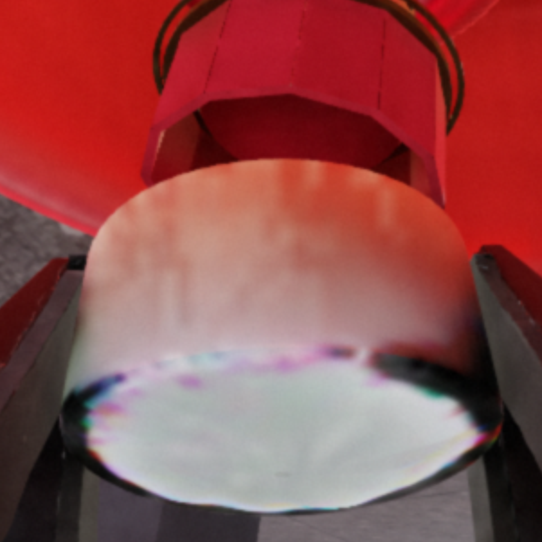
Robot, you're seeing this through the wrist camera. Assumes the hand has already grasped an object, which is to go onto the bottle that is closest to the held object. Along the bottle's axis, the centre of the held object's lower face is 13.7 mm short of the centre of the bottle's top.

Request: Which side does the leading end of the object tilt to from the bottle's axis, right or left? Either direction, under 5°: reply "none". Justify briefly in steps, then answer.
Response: Leading end at (277, 282)
20 mm back along its center line: (280, 434)
If it were straight, that would be at (252, 436)
The difference has a component of 27.2 px right
At about 9.4 px/mm, that's 27.2 / 9.4 = 2.9 mm
Its tail end leans asin(2.9 / 20) = 8° that way, so its leading end points left
Answer: Left
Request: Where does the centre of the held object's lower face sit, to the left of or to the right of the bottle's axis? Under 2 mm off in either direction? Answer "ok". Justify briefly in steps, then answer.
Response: Leading end at (277, 282), bottle at (290, 194)
Gap along the axis ≈ 13.7 mm
Pushed straight on, it lands at (292, 193)
Its miss has a component of 1.3 px right
Scale that way ≈ 7.69 px/mm
Offset = 1.3 / 7.69 = 0.2 mm
Answer: ok
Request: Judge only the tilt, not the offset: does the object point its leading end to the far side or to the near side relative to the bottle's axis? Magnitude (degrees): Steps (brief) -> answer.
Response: If it were straight, the object would be seen about 59° from end-on
It's seen about 56° from end-on
Its tail end leans 59 - 56 = 3° to the near side, so its leading end points to the far side
Answer: Far side, 3°
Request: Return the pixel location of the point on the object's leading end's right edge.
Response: (461, 285)
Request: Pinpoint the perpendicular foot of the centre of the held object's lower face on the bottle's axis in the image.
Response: (276, 283)
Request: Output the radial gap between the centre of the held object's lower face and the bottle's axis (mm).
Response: 0.4 mm
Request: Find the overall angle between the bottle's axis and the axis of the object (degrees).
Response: 9°
